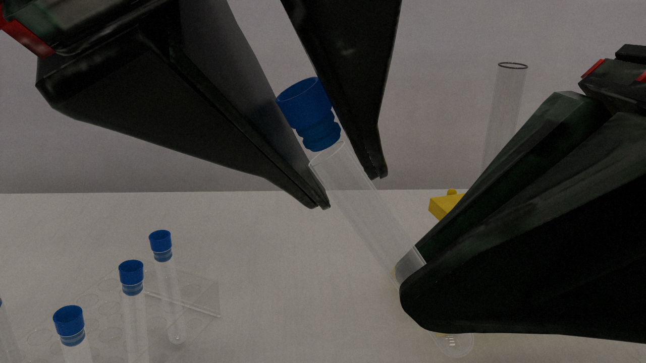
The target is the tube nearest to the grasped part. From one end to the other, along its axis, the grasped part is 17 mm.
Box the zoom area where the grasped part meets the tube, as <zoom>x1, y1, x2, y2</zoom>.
<zoom>250, 70, 370, 190</zoom>
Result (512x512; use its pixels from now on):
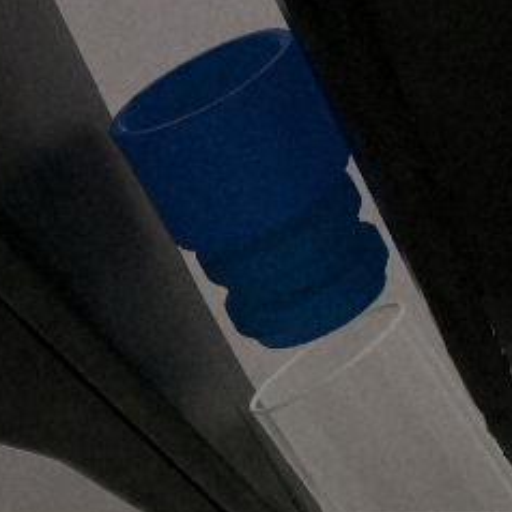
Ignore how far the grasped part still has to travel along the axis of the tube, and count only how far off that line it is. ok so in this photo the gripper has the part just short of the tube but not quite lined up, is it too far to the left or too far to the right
too far to the right
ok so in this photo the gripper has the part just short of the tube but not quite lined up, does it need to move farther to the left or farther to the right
farther to the left
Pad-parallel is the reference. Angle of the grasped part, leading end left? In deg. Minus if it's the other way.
0
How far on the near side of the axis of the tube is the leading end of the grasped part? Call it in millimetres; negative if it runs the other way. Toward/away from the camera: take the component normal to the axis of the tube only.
0
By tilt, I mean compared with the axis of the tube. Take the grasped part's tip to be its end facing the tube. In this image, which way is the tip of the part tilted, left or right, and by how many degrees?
Left, 6 degrees
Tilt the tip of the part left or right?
Right
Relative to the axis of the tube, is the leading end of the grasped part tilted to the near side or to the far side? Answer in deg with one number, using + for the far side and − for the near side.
+11
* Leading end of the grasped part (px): [321, 307]
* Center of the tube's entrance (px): [325, 355]
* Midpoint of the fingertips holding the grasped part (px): [336, 301]
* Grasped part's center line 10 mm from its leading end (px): [250, 175]
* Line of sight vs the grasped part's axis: 69 deg
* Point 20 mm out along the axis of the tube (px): [146, 97]
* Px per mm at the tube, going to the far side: 3.1
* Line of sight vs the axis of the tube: 78 deg
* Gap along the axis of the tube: 3 mm
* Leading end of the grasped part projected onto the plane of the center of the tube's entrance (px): [345, 342]
